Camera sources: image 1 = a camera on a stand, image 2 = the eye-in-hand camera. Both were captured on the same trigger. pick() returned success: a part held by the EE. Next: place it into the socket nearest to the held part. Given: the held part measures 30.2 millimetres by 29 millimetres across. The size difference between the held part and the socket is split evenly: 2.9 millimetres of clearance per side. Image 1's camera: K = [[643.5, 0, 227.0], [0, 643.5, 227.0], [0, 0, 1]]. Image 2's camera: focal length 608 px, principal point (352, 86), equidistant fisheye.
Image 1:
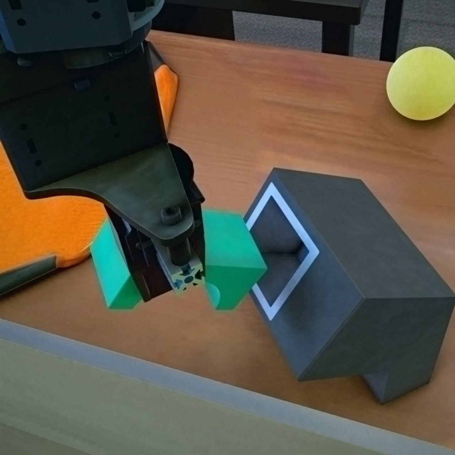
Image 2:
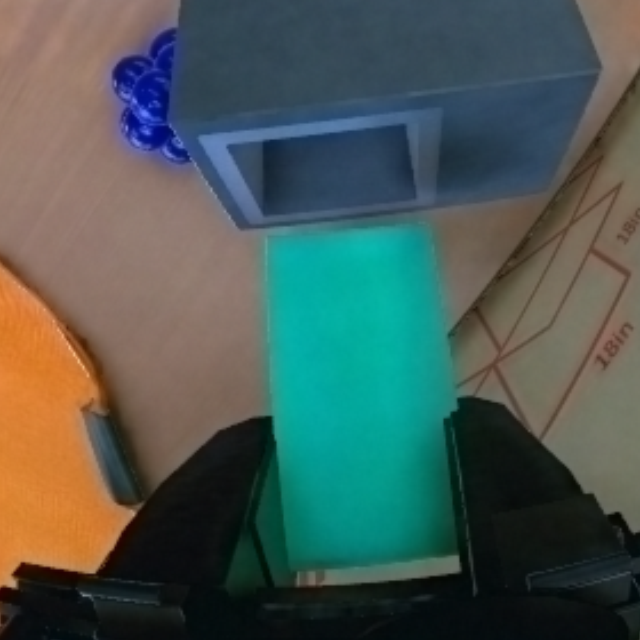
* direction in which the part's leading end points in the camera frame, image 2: [-0.09, -0.79, 0.61]
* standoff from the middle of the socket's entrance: 16.0 mm
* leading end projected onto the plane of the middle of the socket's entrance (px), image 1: (266, 262)
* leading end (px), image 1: (237, 262)
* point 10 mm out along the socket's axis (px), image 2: (335, 220)
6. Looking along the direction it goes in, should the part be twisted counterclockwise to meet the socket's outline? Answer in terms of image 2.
Yes.
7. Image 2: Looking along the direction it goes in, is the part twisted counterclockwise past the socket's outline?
No.
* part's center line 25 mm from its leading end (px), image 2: (359, 376)
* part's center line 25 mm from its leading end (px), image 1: (189, 259)
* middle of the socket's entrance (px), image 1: (271, 250)
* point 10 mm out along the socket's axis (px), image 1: (253, 250)
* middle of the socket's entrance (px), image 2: (331, 175)
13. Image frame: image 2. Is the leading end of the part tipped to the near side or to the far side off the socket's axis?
far side
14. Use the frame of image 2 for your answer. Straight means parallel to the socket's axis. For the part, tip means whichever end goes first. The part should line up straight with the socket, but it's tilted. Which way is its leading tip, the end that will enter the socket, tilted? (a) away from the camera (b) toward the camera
a
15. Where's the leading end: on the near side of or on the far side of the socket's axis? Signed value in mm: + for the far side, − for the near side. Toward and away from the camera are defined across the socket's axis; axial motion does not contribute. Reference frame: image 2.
5.9
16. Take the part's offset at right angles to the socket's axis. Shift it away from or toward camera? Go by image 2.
Toward
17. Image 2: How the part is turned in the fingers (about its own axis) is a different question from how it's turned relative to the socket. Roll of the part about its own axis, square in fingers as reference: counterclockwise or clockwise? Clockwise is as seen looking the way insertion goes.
clockwise
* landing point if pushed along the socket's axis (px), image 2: (341, 187)
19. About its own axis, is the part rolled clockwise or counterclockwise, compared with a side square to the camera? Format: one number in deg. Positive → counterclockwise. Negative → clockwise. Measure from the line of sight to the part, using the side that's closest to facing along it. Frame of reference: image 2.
-2
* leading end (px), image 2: (347, 257)
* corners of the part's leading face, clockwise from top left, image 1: (241, 213), (269, 268), (233, 310), (209, 256)
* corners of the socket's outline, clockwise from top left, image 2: (225, 144), (418, 121), (417, 199), (263, 216)
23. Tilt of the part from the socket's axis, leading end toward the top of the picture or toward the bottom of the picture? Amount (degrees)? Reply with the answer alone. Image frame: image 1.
2° down
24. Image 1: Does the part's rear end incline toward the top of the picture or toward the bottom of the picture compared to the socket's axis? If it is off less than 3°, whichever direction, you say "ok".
ok
